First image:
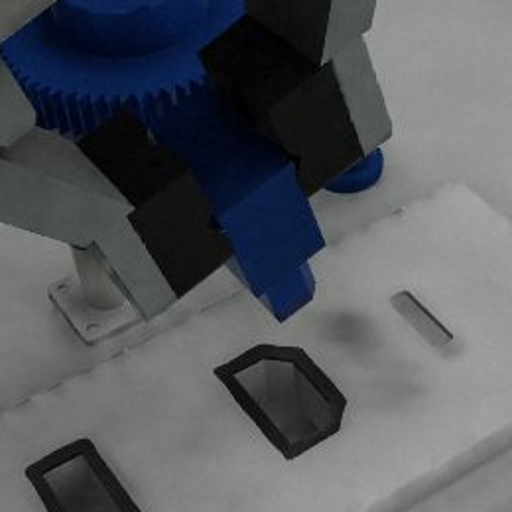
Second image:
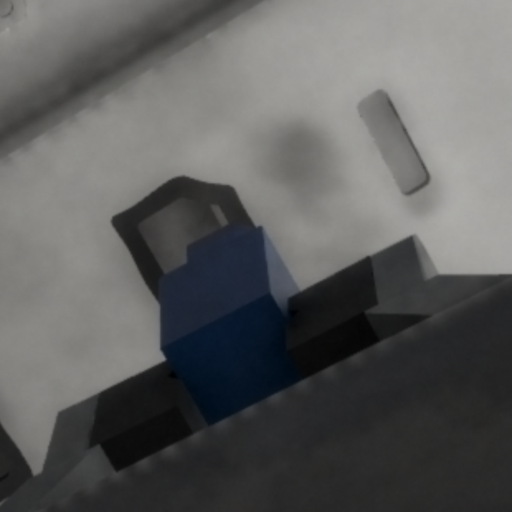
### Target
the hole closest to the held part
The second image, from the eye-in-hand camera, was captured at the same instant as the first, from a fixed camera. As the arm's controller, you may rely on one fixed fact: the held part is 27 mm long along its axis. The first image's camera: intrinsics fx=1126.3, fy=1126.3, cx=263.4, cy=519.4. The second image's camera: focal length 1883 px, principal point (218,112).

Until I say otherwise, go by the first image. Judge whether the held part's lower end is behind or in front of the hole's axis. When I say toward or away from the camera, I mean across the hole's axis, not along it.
Behind

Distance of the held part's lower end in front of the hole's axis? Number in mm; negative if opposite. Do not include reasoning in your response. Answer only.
-3.9

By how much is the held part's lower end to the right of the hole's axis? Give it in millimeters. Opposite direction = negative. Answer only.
-0.4

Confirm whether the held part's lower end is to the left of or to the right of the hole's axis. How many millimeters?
0.4 mm left

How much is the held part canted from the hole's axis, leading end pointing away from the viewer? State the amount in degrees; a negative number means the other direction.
6

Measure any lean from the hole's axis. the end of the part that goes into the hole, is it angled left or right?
right

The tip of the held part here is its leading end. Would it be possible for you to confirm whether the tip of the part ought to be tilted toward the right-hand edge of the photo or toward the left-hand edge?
It ought to be tilted toward the left-hand edge.
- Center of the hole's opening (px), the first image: (285,394)
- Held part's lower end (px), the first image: (271,275)
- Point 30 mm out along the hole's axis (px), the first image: (272,258)
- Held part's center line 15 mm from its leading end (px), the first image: (239,209)
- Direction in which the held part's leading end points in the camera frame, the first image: [0.29, 0.42, 0.86]
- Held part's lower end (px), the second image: (254,291)
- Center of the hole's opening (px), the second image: (206,265)
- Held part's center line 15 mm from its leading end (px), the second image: (261,352)
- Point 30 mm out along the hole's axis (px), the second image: (276,346)
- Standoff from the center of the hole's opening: 23.1 mm
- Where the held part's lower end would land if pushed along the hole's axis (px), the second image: (203,234)
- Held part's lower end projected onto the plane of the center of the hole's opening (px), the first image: (281,376)
